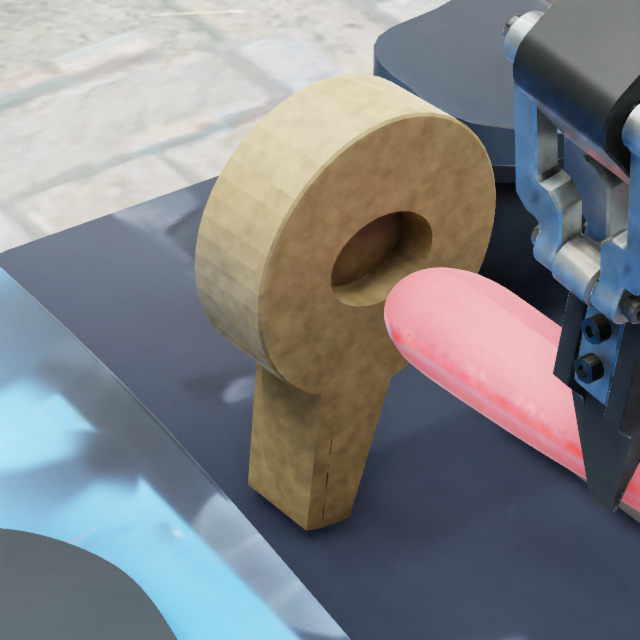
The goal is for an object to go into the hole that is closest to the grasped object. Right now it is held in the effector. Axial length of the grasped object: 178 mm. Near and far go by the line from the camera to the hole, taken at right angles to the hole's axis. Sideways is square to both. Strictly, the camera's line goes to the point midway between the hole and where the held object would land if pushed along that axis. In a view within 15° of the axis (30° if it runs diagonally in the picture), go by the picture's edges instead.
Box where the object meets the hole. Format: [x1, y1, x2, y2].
[270, 100, 640, 470]
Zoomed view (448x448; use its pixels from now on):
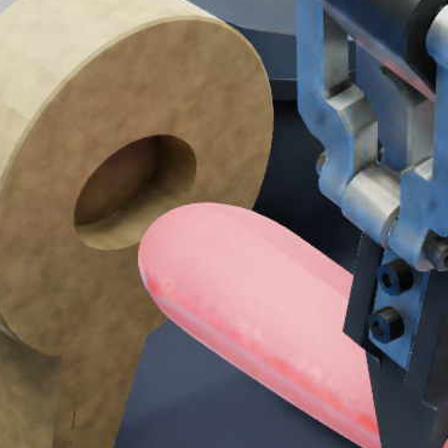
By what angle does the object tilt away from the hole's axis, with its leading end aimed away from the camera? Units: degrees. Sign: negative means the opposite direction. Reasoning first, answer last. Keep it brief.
If it were straight, the object would be seen about 53° from end-on
It's seen about 51° from end-on
Its tail end leans 53 - 51 = 2° towards the camera, so its leading end points away from the camera
Answer: 2
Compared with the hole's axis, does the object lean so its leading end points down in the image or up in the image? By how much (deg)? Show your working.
Leading end at (170, 236)
50 mm back along its center line: (352, 349)
If it were straight, that would be at (353, 356)
The difference has a component of 5.4 px up in the image
At about 5.52 px/mm, that's 5.4 / 5.52 = 1.0 mm
Its tail end leans asin(1.0 / 50) = 1° that way, so its leading end points down in the image
Answer: down, 1°
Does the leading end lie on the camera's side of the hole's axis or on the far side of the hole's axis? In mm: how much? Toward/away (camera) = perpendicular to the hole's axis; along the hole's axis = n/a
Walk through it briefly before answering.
Leading end at (170, 236), hole at (136, 192)
Gap along the axis ≈ 10.5 mm
Pushed straight in, it lands at (135, 212)
Its miss has a component of 10.4 px away from the camera
Scale that way ≈ 3.19 px/mm
Offset = 10.4 / 3.19 = 3.3 mm
Answer: far side, 3.3 mm
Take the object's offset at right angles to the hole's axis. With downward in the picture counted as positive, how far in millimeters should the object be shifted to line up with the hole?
-3.4 mm
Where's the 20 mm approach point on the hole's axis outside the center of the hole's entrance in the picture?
(205, 237)
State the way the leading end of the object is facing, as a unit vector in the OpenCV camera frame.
[-0.63, -0.42, 0.66]
